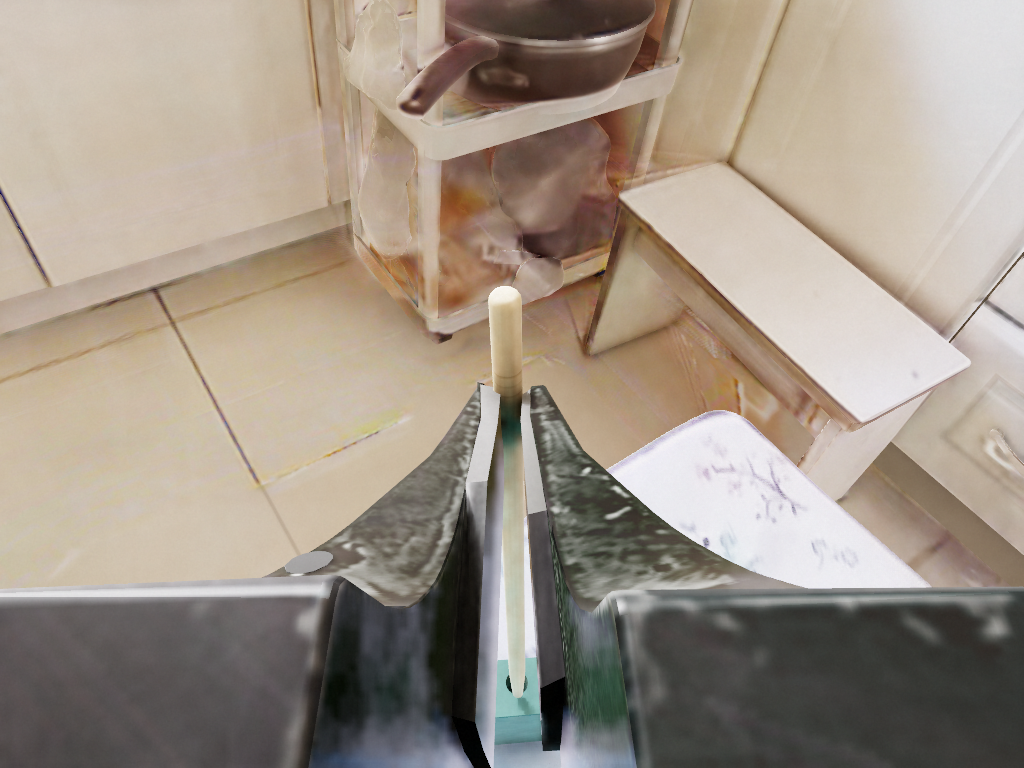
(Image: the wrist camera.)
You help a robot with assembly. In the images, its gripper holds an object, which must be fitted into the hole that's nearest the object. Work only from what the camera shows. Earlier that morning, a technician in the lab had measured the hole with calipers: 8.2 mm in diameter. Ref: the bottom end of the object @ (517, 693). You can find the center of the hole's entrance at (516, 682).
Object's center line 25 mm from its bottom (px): (517, 667)
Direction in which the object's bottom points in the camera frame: [0.02, 0.67, 0.74]
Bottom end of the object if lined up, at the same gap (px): (517, 680)
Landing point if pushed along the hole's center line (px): (517, 695)
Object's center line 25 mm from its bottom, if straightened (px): (525, 670)
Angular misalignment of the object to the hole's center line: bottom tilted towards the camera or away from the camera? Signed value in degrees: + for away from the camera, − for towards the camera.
0
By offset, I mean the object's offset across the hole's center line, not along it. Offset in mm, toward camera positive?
4.3 mm
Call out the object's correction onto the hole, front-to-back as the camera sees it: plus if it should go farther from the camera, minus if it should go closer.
+4.3 mm
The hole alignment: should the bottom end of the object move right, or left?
Left
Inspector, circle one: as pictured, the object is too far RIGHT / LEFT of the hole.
Right
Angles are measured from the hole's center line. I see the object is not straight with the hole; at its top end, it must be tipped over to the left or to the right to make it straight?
It must be tipped to the right.
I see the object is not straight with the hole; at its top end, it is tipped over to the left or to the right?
It is tipped to the left.
